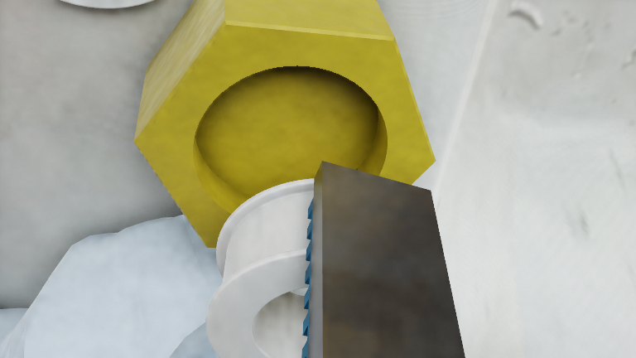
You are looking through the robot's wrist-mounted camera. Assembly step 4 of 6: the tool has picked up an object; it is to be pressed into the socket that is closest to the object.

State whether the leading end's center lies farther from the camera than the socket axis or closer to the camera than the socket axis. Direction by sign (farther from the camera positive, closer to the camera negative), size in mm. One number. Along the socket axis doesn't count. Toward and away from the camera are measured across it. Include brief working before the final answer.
Leading end at [323, 257], socket at [291, 153]
Gap along the axis ≈ 22.8 mm
Pushed straight in, it lands at [308, 177]
Its miss has a component of 26.5 px farther from the camera
Scale that way ≈ 4.12 px/mm
Offset = 26.5 / 4.12 = 6.4 mm
Answer: 6.4

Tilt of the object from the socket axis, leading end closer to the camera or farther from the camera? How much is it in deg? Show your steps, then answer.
If it were straight, the object would be seen about 44° from end-on
It's seen about 48° from end-on
Its rear end leans 48 - 44 = 4° farther from the camera, so its leading end points closer to the camera
Answer: Closer, 4°

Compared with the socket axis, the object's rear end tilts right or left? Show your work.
Leading end at [323, 257]
10 mm back along its center line: [324, 304]
If it were straight, that would be at [332, 300]
The difference has a component of 8.3 px left
At about 6.26 px/mm, that's 8.3 / 6.26 = 1.3 mm
Its rear end leans asin(1.3 / 10) = 7° that way, so its leading end points right
Answer: Left

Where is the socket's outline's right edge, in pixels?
[387, 136]

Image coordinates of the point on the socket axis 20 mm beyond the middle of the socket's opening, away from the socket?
[303, 221]

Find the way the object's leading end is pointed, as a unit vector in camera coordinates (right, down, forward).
[0.00, -0.66, 0.75]

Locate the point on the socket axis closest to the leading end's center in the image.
[304, 232]
